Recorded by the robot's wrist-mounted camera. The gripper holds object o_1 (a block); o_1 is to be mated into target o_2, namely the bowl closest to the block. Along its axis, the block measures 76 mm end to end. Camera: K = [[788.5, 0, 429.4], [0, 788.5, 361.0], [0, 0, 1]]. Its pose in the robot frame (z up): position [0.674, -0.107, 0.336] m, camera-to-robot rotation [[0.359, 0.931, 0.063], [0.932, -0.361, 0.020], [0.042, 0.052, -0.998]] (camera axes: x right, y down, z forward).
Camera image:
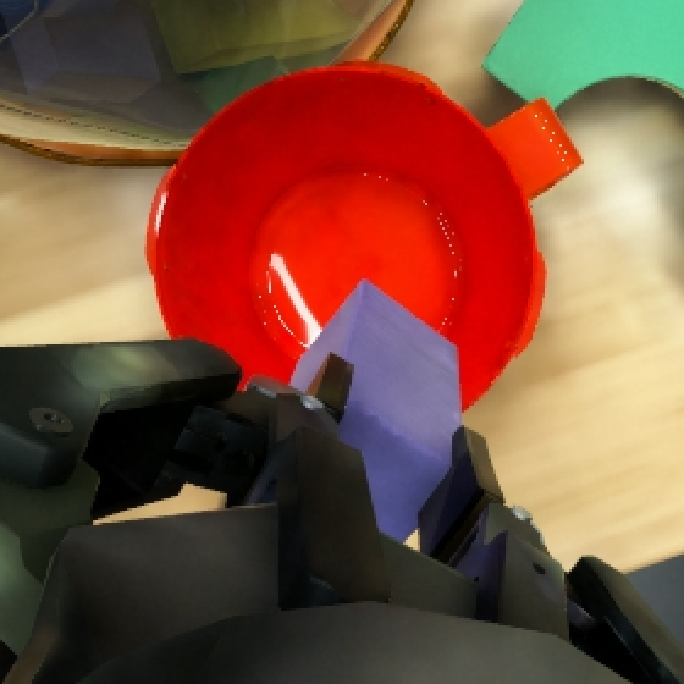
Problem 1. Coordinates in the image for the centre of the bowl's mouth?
[346, 261]
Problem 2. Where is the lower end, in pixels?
[377, 353]
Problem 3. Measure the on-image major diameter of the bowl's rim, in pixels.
378 px
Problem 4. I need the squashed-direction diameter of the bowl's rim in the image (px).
372 px
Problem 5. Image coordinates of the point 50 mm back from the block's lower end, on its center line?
[361, 433]
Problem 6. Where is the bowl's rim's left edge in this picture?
[156, 260]
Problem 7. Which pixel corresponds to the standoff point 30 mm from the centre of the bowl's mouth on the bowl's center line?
[340, 253]
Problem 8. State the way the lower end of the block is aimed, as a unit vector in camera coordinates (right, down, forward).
[0.02, -0.42, 0.91]
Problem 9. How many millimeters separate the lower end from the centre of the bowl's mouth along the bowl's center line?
Can't tell exactly when looking along the axis: roughly 6 to 35 mm. A look from the side would help.
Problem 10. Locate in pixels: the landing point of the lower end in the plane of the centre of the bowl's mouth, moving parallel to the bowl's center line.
[379, 350]
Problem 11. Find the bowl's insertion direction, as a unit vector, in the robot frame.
[0.00, 0.00, -1.00]
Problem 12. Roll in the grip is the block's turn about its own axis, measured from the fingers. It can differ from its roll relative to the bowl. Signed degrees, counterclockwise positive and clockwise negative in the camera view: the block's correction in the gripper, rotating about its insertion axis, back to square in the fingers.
7°
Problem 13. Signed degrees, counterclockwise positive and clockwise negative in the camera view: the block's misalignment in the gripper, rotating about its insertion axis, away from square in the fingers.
-7°
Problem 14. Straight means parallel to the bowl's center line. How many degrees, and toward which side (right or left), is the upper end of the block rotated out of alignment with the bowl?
4° to the left
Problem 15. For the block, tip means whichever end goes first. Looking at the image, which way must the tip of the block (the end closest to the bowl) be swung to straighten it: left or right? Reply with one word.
left
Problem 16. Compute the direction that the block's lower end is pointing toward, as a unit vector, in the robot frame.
[-0.33, 0.19, -0.92]
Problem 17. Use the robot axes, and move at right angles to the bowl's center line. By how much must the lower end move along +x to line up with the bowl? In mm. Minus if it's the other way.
-33.8
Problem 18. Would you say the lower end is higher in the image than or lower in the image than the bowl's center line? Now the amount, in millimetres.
Lower, 31.7 mm
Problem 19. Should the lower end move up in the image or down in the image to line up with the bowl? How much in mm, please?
Up, 31.7 mm
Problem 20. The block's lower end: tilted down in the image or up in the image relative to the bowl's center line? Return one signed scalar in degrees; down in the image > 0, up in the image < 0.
-22
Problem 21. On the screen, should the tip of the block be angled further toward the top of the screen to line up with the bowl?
No
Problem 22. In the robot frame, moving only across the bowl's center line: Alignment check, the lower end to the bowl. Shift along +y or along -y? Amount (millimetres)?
+y, 0.5 mm
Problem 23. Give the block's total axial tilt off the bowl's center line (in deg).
22°
